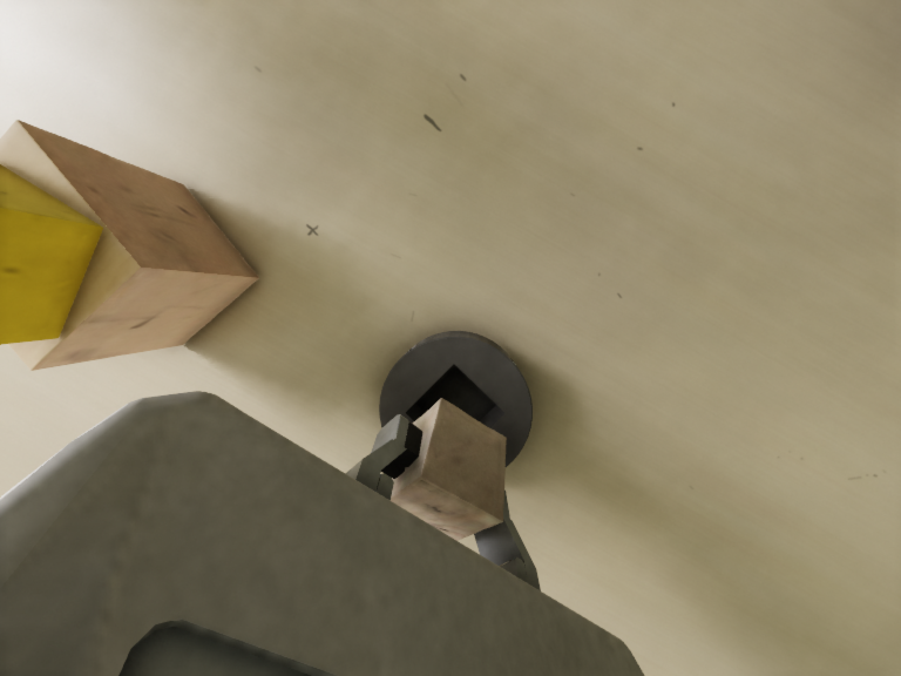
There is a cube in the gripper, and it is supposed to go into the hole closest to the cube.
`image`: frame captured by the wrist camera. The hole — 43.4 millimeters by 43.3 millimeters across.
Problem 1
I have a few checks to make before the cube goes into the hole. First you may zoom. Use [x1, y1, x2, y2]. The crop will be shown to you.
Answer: [320, 300, 600, 580]
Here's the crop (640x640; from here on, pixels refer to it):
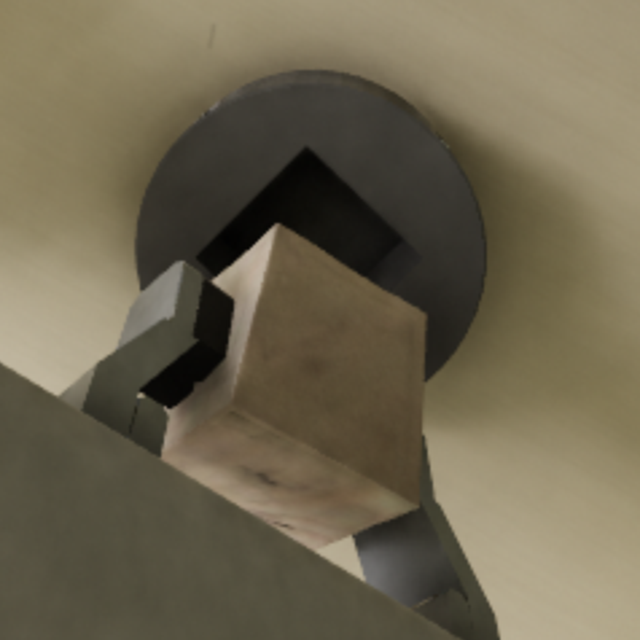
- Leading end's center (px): (300, 309)
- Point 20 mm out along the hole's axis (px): (304, 288)
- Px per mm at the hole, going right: 3.8
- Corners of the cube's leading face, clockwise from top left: (184, 305), (277, 220), (427, 313), (319, 382)
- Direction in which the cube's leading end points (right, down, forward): [0.17, -0.58, 0.80]
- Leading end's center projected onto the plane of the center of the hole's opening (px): (306, 260)
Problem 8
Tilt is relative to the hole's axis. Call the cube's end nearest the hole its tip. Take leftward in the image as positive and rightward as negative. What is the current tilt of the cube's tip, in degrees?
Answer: -4°
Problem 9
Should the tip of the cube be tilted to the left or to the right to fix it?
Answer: The tip should be tilted to the left.
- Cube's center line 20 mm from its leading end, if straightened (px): (294, 353)
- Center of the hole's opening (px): (308, 258)
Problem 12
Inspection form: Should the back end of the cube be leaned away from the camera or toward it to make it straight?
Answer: The back end should be leaned 29° toward the camera.
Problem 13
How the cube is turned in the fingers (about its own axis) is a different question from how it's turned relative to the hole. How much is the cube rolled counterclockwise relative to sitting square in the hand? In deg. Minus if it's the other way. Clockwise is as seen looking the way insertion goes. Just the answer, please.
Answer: 8
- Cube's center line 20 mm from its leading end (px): (284, 390)
